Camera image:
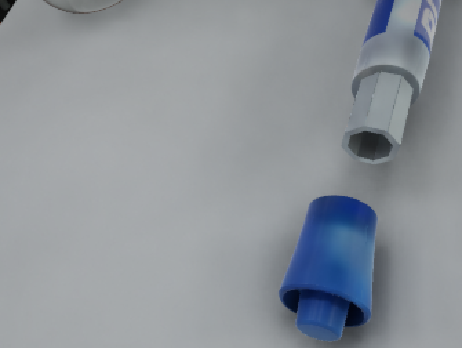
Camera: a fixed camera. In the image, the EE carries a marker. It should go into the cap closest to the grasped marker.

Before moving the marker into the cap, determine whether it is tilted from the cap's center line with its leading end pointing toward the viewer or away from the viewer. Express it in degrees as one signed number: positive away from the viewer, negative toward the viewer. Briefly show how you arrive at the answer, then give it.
Leading end at [369, 146]
50 mm back along its center line: [405, 13]
If it were straight, that would be at [394, 14]
The difference has a component of 1.2 px toward the viewer
At about 3.22 px/mm, that's 1.2 / 3.22 = 0.4 mm
Its rear end leans asin(0.4 / 50) = 0° that way
=> 0
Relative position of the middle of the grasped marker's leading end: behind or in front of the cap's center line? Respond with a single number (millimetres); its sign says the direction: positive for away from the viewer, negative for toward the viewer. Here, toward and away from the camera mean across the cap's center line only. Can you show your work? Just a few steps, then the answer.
Leading end at [369, 146], cap at [341, 215]
Gap along the axis ≈ 13.4 mm
Pushed straight in, it lands at [360, 192]
Its miss has a component of 25.8 px toward the viewer
Scale that way ≈ 2.53 px/mm
Offset = 25.8 / 2.53 = 10.2 mm
=> -10.2
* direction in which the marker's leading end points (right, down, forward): [-0.39, 0.79, -0.47]
